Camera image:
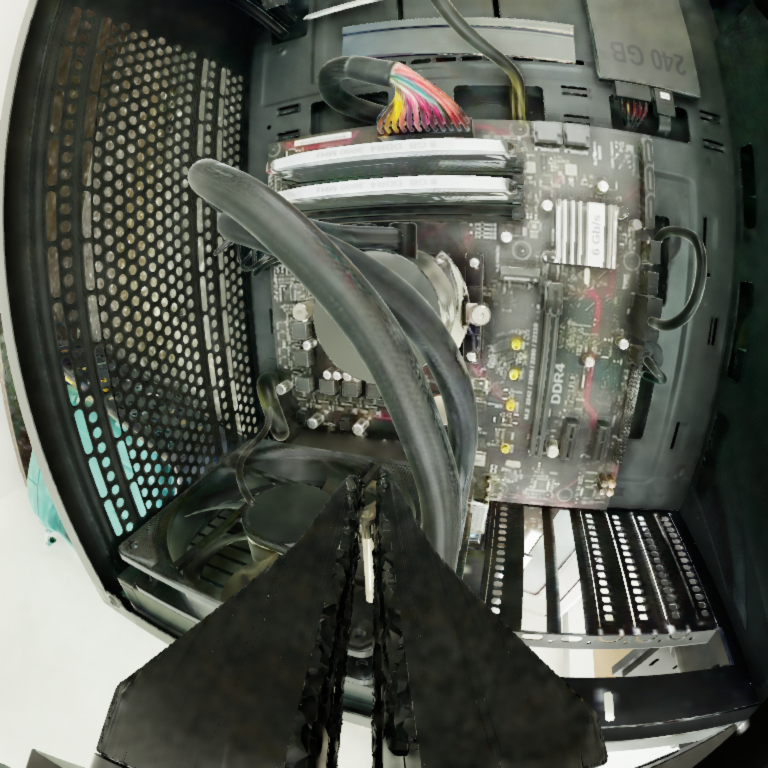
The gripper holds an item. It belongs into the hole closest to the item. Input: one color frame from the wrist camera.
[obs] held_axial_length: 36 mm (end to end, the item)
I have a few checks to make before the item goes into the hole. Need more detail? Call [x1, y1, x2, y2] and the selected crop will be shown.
[300, 530, 440, 670]
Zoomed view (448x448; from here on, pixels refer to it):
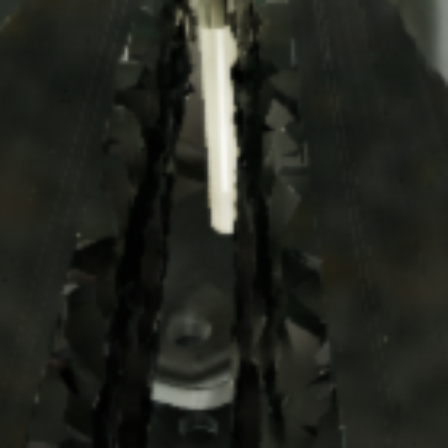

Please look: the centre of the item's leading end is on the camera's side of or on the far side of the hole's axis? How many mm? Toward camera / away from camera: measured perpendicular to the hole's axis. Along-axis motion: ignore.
far side, 7.1 mm

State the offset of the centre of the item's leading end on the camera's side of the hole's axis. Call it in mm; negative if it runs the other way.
-7.1

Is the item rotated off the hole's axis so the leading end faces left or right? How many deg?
0°
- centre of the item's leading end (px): [229, 223]
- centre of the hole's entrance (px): [188, 330]
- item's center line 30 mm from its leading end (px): [216, 3]
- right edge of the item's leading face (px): [246, 222]
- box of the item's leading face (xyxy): [211, 211, 246, 236]
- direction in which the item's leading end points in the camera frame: [0.02, 0.95, 0.32]
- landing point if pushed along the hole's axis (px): [231, 275]
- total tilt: 0°
